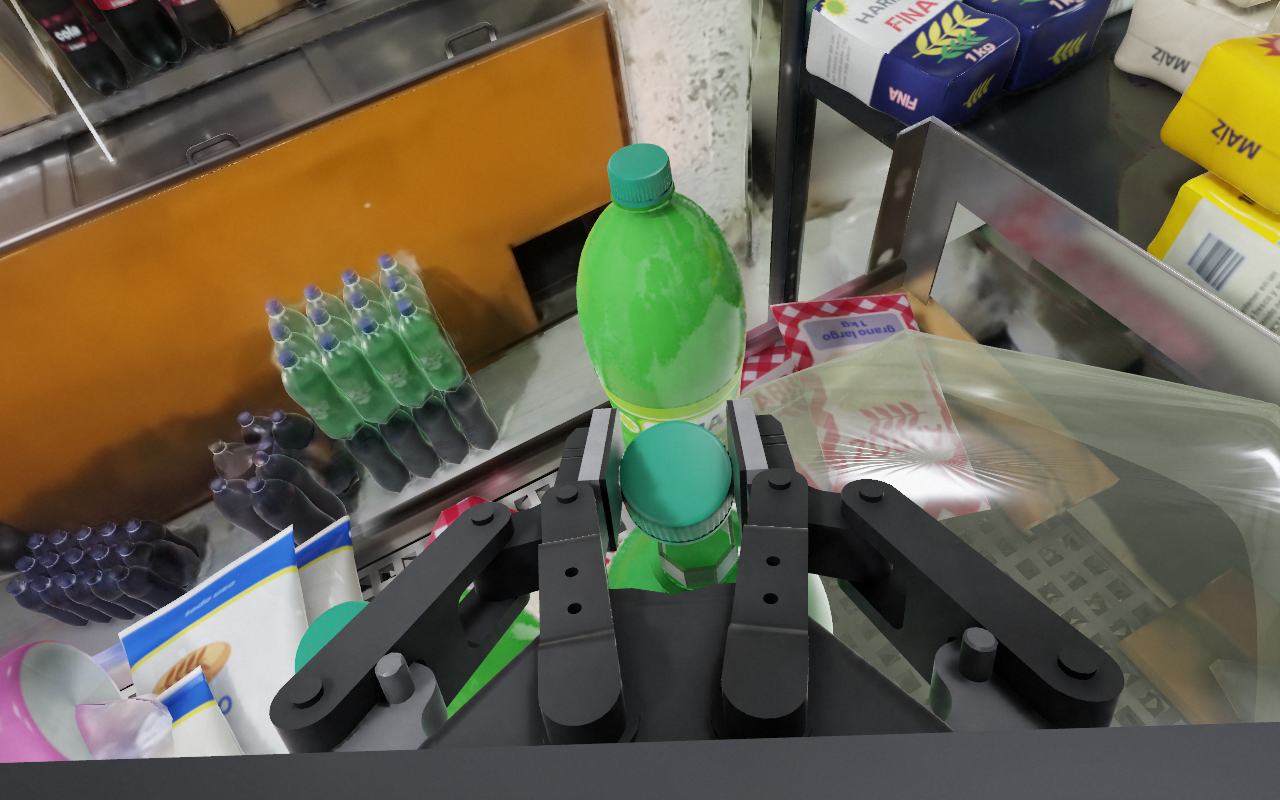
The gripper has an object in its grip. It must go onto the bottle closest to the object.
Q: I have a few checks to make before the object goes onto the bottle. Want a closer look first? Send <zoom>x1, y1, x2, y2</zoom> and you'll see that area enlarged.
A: <zoom>570, 400, 790, 620</zoom>
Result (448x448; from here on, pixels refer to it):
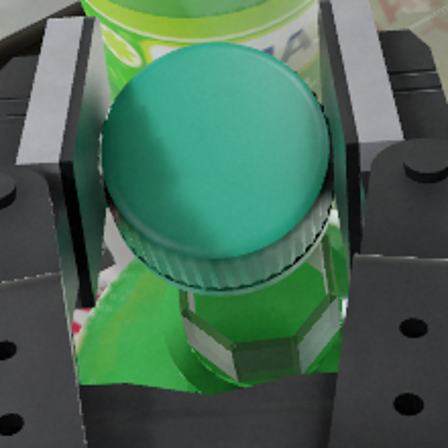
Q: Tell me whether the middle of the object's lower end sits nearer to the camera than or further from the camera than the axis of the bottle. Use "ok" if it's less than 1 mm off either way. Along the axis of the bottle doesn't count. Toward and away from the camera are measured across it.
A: Further
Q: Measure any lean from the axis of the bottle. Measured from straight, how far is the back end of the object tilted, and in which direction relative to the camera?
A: 9.9°, toward the camera
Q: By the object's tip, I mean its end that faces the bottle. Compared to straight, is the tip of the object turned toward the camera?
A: No
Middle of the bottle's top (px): (254, 273)
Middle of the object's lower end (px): (221, 185)
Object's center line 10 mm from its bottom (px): (216, 161)
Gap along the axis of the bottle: 26.6 mm
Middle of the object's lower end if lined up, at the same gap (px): (240, 192)
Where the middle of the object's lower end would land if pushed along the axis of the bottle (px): (237, 266)
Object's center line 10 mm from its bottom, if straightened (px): (214, 149)
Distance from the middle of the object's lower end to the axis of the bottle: 3.0 mm
